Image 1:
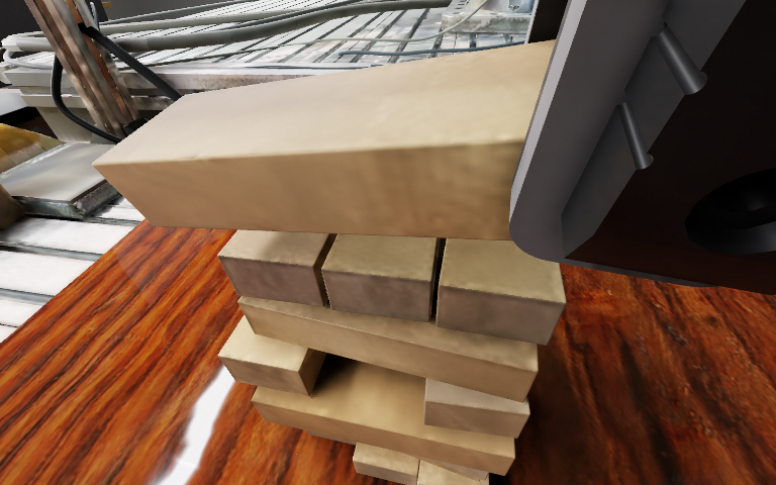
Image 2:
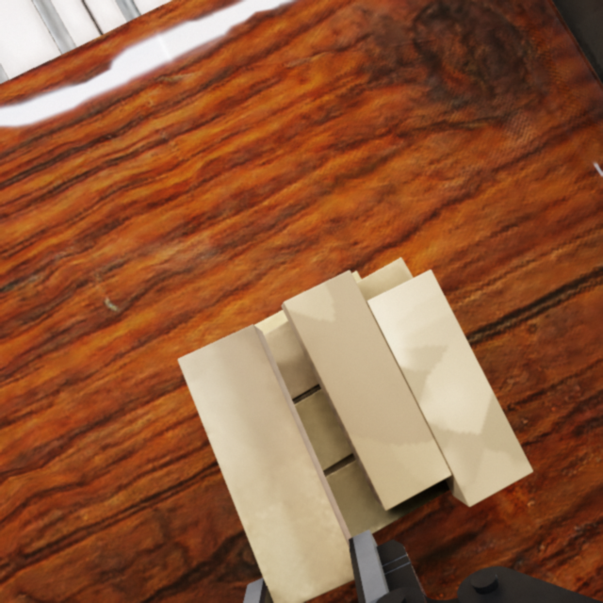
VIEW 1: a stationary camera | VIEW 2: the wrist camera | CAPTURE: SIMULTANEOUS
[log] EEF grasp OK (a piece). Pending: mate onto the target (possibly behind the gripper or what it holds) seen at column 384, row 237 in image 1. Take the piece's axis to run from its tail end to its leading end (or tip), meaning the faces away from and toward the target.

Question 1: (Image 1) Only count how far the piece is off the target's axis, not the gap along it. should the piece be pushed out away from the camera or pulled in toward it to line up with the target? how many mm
pushed out away from the camera, 9 mm
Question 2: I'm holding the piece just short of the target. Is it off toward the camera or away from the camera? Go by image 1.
It's off toward the camera.
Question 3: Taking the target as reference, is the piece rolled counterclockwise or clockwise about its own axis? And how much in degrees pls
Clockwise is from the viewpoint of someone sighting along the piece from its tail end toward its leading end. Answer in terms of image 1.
0°
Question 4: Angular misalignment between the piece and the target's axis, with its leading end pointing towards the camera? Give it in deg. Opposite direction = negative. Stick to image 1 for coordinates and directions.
-4
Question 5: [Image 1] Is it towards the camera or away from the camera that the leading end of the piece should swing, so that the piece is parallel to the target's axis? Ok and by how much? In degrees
4° towards
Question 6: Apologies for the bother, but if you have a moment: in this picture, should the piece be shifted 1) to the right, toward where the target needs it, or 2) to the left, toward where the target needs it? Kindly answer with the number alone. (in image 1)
1
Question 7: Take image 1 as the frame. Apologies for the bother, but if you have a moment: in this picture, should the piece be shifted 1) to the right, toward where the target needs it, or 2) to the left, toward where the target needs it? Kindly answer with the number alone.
1
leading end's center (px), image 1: (344, 184)
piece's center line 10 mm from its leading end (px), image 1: (324, 134)
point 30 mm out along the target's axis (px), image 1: (375, 113)
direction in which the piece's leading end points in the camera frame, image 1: [0.23, 0.67, 0.70]
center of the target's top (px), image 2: (303, 439)
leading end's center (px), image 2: (272, 457)
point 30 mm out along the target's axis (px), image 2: (313, 455)
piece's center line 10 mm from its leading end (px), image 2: (267, 460)
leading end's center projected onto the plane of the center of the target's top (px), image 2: (270, 446)
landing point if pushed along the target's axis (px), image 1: (357, 267)
